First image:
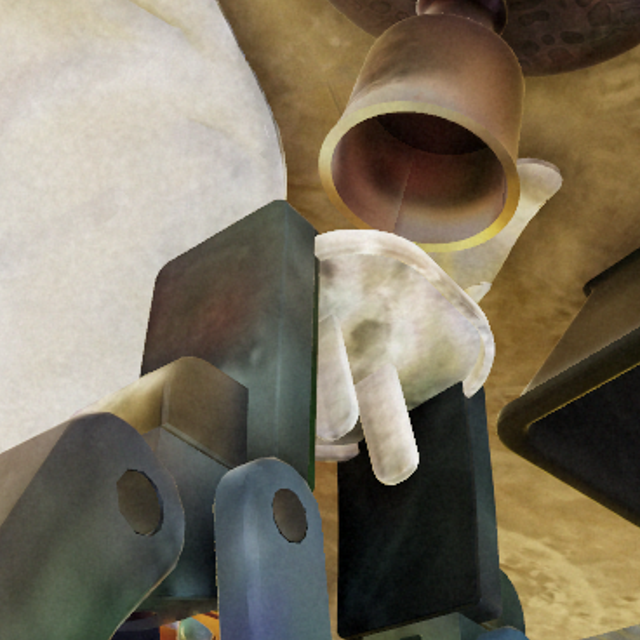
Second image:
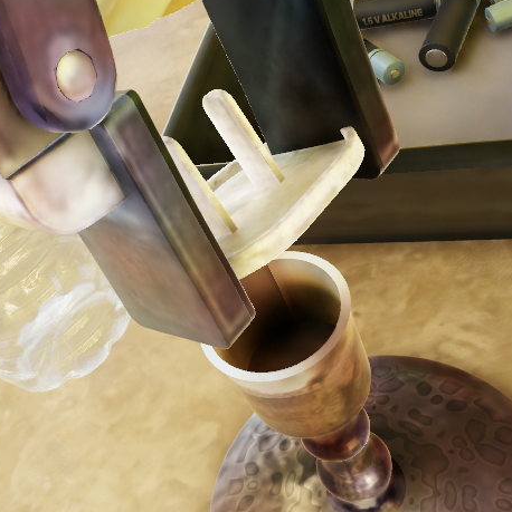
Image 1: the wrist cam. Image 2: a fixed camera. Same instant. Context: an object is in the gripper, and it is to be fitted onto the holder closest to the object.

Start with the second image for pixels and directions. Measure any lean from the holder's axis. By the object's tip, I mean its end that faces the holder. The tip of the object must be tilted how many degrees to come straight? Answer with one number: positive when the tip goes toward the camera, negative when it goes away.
-23°
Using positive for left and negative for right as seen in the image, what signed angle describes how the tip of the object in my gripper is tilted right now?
-7°
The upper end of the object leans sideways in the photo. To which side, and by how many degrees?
Left, 7°
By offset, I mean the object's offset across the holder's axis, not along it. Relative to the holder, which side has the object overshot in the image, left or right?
Right
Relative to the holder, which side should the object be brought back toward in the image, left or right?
Left
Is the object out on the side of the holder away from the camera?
No
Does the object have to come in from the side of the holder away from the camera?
No
